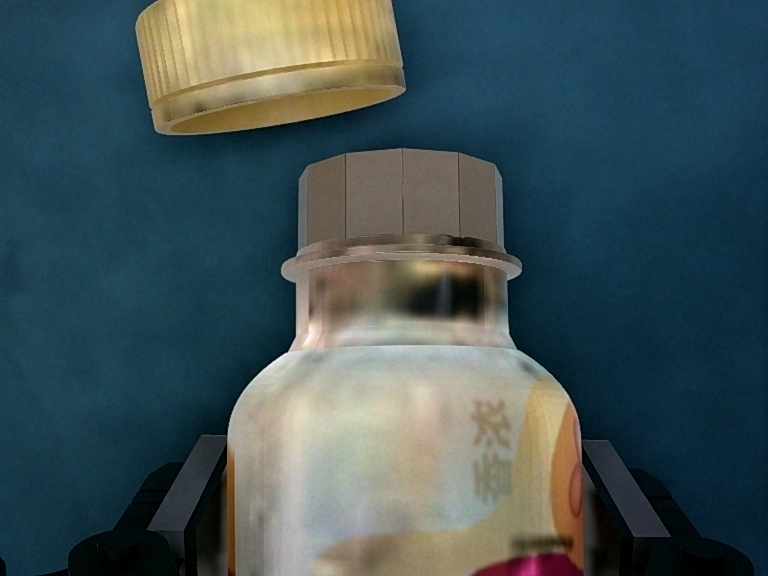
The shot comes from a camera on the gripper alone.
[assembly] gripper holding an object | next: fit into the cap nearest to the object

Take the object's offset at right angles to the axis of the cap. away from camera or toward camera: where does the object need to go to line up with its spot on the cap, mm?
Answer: toward camera, 8 mm

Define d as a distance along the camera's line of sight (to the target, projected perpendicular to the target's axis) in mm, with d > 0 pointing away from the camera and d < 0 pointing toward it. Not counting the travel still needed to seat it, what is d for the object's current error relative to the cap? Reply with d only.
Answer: 8

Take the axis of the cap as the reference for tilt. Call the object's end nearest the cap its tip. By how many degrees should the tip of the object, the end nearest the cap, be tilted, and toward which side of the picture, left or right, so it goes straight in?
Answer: 10° to the left

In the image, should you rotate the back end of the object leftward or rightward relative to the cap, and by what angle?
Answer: Rightward, 10°

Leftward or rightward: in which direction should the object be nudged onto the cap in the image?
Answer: Leftward

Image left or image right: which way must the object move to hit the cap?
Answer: Image left

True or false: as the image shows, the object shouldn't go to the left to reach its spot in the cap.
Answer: False

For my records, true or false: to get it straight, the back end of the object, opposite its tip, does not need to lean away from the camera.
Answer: False

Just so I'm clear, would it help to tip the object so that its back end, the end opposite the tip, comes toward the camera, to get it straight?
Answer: No

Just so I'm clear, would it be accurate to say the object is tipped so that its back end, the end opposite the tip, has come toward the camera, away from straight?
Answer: Yes
